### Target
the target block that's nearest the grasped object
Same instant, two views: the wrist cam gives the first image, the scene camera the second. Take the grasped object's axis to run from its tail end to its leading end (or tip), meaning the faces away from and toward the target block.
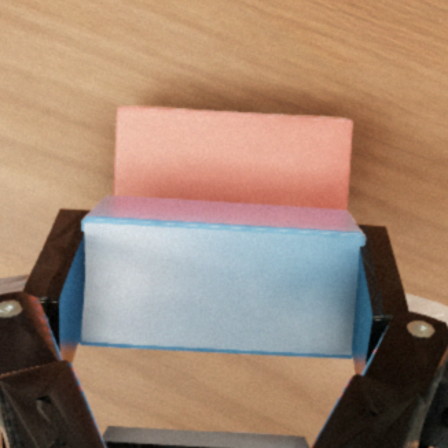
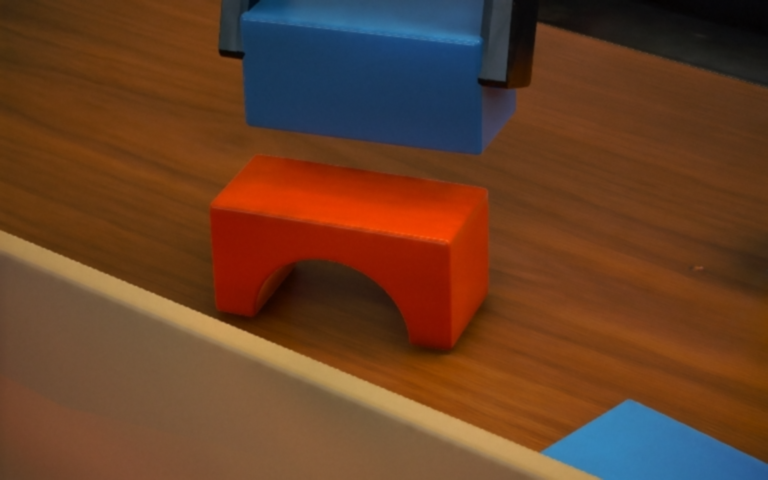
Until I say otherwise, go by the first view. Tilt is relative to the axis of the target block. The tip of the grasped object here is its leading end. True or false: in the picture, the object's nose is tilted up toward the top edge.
True

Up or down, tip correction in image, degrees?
Down 2°

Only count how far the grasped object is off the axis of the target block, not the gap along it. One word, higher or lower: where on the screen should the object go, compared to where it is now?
higher

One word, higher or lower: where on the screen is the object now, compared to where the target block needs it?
lower

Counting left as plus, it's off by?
2 mm
